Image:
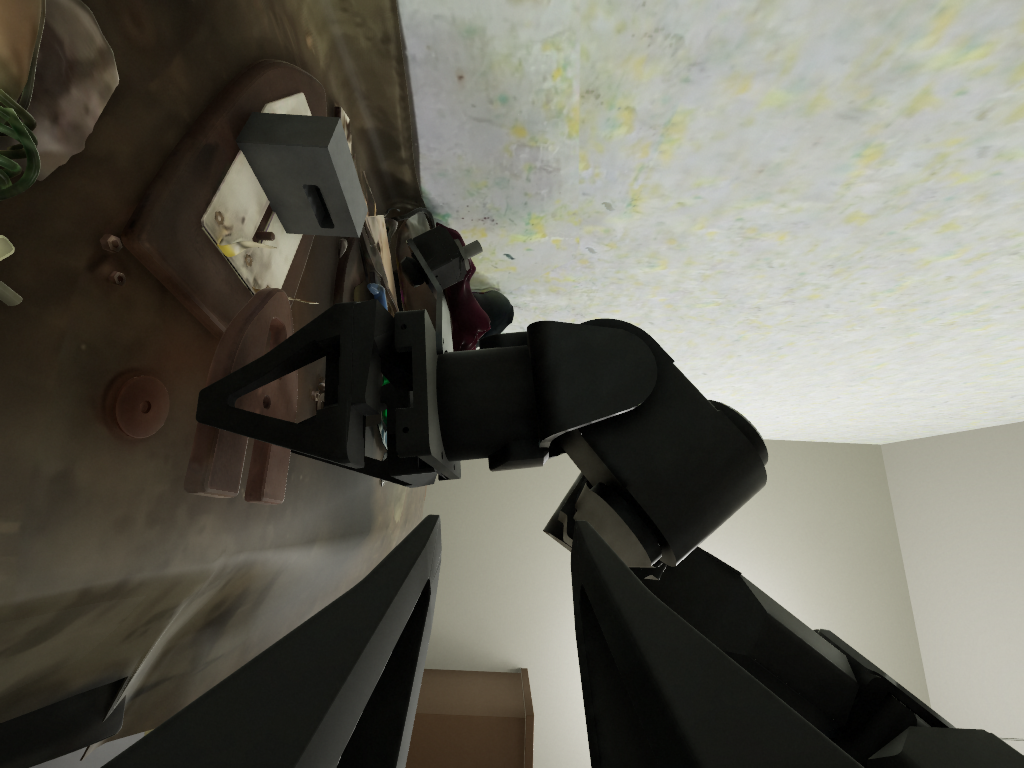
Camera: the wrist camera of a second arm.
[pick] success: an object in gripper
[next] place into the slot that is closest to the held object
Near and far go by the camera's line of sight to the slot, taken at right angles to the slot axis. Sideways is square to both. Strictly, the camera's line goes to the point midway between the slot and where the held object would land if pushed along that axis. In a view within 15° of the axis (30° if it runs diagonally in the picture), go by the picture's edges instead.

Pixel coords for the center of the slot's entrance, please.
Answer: [319, 207]

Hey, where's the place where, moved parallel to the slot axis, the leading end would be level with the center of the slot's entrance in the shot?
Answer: [312, 204]

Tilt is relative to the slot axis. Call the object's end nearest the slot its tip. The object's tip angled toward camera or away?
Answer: toward

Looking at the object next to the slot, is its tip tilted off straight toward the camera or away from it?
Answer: Its tip is tilted off toward the camera.

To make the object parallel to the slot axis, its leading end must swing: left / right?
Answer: right

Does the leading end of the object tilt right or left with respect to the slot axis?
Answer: left

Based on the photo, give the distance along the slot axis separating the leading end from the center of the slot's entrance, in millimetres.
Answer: 76

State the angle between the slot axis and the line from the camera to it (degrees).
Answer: 45

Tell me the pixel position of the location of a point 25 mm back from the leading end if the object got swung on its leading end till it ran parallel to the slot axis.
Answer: [263, 325]

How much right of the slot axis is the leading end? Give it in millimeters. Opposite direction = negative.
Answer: -4

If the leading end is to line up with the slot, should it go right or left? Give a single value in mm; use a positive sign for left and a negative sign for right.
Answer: -4

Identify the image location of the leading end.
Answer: [277, 290]

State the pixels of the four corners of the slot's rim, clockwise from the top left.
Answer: [301, 184], [318, 185], [335, 228], [320, 227]
